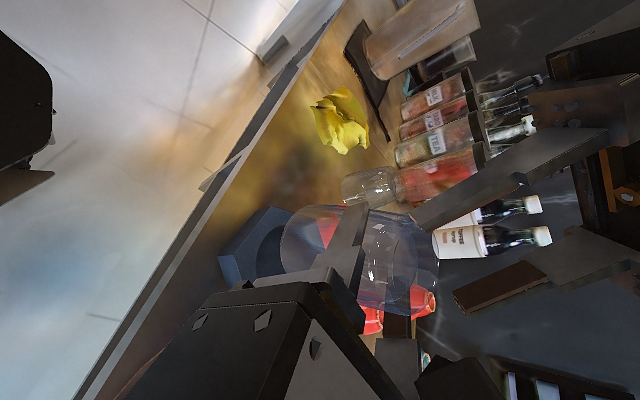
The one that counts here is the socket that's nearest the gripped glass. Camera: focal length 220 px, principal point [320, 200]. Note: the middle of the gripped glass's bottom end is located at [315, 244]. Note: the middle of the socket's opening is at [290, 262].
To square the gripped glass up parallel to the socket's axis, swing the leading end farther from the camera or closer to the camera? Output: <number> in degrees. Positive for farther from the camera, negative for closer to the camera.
-7.9
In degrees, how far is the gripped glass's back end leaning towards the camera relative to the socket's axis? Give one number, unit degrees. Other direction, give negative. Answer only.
7.9
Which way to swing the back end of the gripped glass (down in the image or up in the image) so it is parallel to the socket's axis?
Up
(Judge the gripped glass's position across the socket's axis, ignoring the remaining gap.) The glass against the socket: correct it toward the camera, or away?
toward the camera
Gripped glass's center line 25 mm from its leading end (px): [332, 247]
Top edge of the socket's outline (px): [289, 224]
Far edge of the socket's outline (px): [318, 259]
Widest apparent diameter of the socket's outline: 80 px
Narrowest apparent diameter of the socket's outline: 62 px
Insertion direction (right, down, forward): [-0.70, 0.21, 0.68]
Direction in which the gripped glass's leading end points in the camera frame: [-0.60, 0.04, 0.80]
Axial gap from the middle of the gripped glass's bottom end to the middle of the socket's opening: 35.5 mm
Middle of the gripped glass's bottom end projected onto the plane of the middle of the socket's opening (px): [293, 246]
